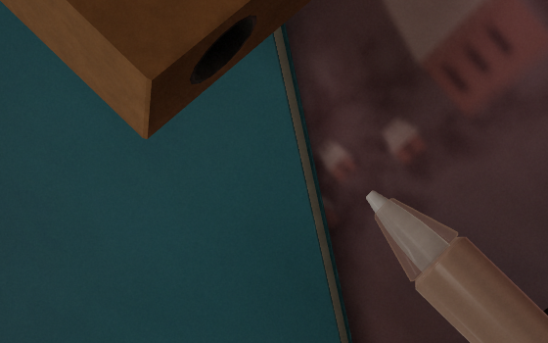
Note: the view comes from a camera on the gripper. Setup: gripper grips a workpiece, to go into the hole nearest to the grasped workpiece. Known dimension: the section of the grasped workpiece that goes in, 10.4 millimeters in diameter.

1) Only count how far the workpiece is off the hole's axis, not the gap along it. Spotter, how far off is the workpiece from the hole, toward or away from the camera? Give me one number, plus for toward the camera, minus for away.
-3 mm
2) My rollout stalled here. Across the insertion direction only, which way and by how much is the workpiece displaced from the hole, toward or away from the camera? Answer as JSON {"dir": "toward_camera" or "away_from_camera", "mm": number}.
{"dir": "away_from_camera", "mm": 3}
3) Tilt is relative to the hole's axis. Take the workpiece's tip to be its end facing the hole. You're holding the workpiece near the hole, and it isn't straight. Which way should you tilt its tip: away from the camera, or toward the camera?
toward
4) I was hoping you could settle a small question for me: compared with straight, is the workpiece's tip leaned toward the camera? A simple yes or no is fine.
No
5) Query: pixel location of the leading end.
(369,193)
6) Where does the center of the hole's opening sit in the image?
(223,50)
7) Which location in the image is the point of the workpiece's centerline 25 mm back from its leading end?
(495,315)
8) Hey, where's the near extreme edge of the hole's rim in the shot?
(215,42)
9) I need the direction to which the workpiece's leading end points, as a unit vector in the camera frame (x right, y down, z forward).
[-0.72, -0.69, 0.08]
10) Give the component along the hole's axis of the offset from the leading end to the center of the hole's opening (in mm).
28 mm
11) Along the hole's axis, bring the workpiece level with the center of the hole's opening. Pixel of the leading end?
(226,55)
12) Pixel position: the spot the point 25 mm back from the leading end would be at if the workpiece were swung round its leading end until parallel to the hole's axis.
(493,314)
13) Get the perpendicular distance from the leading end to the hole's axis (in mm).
3 mm
